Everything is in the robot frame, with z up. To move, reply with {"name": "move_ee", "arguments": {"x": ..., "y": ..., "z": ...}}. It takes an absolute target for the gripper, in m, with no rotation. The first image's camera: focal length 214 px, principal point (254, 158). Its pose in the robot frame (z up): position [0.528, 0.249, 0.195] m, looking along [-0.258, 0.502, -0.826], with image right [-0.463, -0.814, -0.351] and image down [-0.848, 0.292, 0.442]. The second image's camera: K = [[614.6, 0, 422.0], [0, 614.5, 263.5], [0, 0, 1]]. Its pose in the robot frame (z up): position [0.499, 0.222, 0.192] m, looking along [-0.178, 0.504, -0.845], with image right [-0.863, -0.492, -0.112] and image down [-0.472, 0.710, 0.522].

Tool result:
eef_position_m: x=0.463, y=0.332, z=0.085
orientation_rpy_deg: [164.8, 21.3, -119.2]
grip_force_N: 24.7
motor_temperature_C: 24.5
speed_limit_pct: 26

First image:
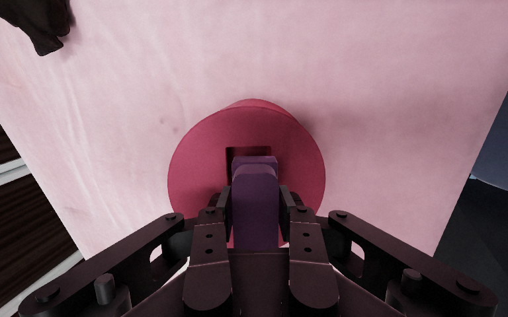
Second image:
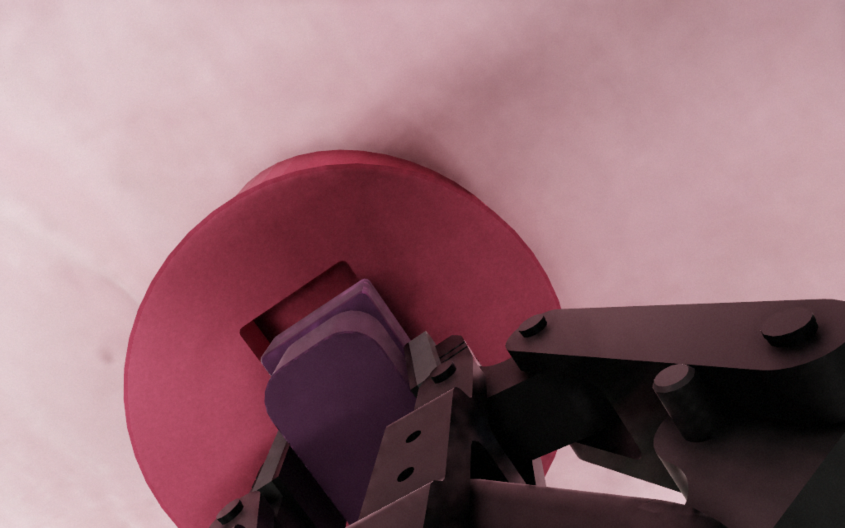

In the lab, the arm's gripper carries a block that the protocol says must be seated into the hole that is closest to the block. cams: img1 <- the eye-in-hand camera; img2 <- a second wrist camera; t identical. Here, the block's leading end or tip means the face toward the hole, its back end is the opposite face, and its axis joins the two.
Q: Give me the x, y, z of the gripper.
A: x=0.463, y=0.332, z=0.085

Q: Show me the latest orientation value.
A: [164.8, 21.3, -119.2]

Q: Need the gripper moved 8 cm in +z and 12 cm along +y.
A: {"name": "move_ee", "arguments": {"x": 0.463, "y": 0.452, "z": 0.165}}

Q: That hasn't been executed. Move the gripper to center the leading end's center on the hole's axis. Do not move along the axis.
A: {"name": "move_ee", "arguments": {"x": 0.470, "y": 0.333, "z": 0.086}}
